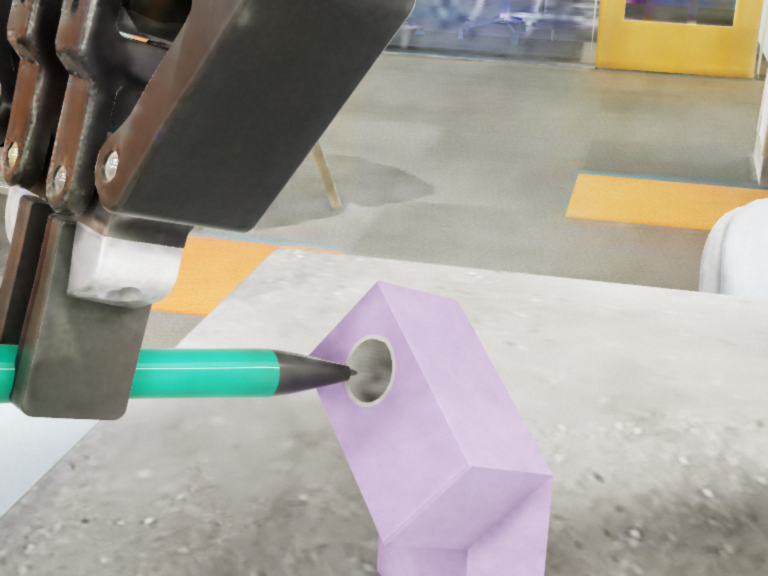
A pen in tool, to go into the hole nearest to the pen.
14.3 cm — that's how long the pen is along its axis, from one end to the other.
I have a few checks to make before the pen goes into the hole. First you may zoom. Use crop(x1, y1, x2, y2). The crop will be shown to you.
crop(240, 280, 430, 470)
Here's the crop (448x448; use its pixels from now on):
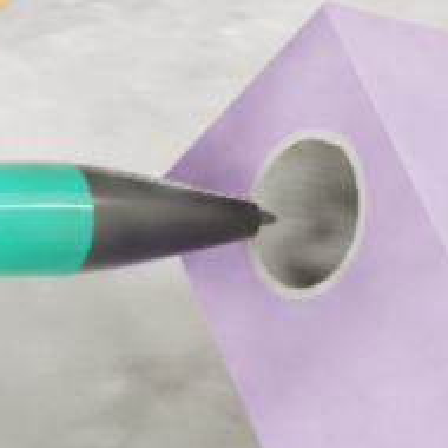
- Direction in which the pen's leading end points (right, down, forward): [0.80, 0.04, 0.60]

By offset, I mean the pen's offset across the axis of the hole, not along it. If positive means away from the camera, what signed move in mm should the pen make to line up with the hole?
-3 mm

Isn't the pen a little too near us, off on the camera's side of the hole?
No
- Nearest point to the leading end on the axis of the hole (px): (293, 209)

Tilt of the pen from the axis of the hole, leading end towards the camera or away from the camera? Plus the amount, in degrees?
Towards, 6.8°
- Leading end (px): (274, 218)
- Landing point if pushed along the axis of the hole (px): (286, 220)
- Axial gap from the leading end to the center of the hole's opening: 2 mm

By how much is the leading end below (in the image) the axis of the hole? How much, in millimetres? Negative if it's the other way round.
1
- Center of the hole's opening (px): (306, 212)
